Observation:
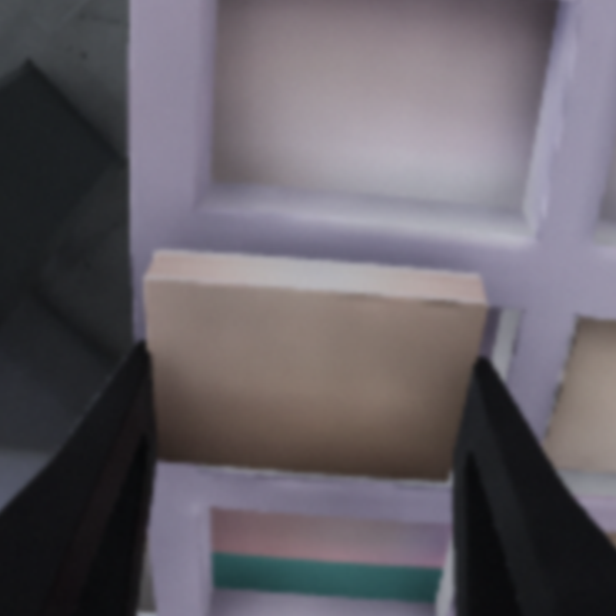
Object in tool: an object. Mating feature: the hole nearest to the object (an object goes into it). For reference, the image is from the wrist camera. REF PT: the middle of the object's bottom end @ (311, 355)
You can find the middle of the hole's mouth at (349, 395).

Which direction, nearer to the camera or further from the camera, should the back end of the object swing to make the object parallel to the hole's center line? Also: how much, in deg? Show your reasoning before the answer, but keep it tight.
If it were straight, the object would be seen about 31° from end-on
It's seen about 35° from end-on
Its back end leans 35 - 31 = 4° further from the camera, so its leading end points nearer to the camera
Answer: nearer, 4°
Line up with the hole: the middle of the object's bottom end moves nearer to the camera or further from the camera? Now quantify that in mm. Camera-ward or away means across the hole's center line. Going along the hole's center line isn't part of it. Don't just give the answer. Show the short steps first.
Leading end at (311, 355), hole at (349, 395)
Gap along the axis ≈ 3.9 mm
Pushed straight in, it lands at (312, 343)
Its miss has a component of 50.4 px nearer to the camera
Scale that way ≈ 4.73 px/mm
Offset = 50.4 / 4.73 = 10.7 mm
Answer: further, 10.7 mm
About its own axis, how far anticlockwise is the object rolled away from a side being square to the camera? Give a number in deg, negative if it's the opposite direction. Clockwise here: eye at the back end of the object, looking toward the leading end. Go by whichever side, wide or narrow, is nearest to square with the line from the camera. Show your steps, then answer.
Across its leading end, its midline runs from (160, 344) to (461, 366)
Square to the camera, that would run from (160, 344) to (461, 366)
So it's rolled about 0°
Answer: 0
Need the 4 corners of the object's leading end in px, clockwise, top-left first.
(156, 248), (480, 273), (444, 447), (165, 426)
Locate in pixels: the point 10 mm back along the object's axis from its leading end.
(308, 390)
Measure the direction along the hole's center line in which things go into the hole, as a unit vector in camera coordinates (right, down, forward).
[0.00, -0.55, 0.83]
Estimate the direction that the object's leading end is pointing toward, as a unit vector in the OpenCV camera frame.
[0.00, -0.61, 0.79]
